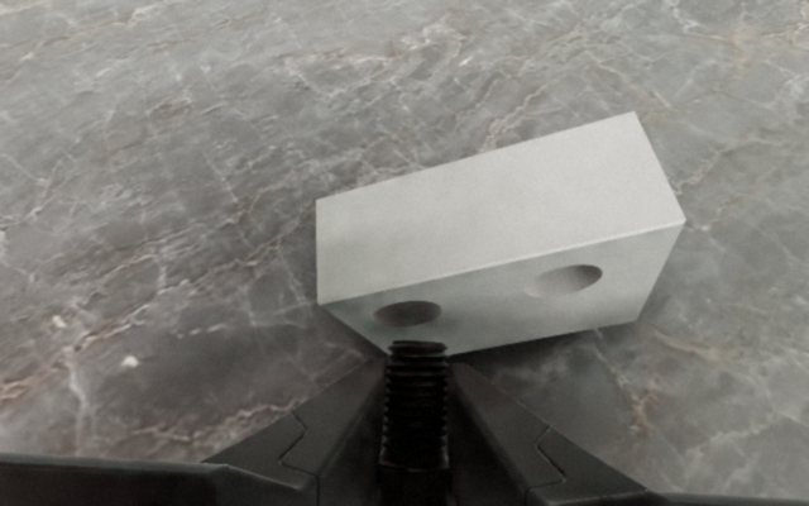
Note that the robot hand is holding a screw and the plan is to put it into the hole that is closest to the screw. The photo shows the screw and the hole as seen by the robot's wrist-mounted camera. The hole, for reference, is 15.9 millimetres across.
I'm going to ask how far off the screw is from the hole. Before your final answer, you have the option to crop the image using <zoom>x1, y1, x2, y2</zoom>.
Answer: <zoom>200, 176, 530, 506</zoom>
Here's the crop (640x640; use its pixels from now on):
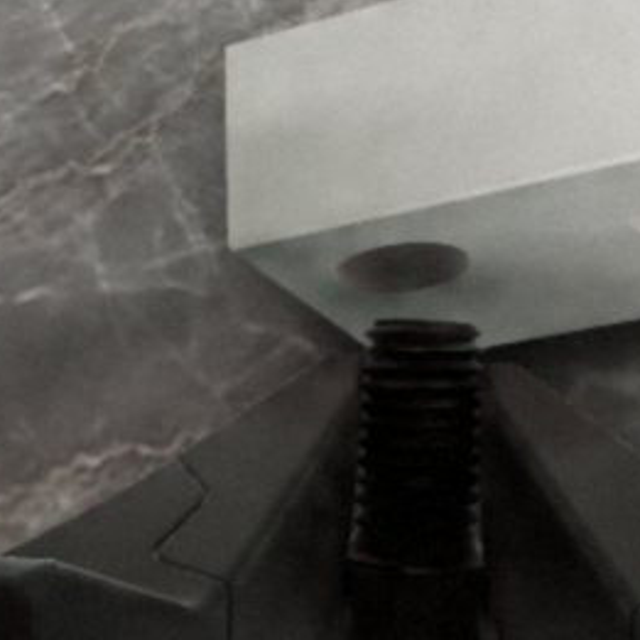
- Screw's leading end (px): x=424, y=322
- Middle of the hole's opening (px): x=402, y=269
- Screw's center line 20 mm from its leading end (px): x=415, y=504
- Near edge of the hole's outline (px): x=399, y=243
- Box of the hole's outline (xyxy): [334, 242, 471, 293]
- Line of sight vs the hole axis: 70°
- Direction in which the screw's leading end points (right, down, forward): [0.05, -0.97, 0.26]
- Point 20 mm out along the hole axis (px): x=423, y=449
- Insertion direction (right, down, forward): [-0.10, -0.88, 0.47]
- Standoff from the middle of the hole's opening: 5.1 mm
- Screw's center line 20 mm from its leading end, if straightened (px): x=446, y=504
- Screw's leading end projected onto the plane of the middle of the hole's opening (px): x=419, y=281
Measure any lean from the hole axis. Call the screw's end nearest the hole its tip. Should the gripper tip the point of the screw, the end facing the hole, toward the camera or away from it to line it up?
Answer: Away from it
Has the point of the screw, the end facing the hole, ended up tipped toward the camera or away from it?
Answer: Toward the camera
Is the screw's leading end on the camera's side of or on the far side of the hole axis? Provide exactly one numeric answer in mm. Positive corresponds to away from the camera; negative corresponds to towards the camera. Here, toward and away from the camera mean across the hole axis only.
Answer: 4.9
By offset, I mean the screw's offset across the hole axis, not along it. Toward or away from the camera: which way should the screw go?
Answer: Toward the camera
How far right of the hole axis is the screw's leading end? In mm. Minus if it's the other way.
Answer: 1.7
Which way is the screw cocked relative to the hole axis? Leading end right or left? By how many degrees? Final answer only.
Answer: 10° right
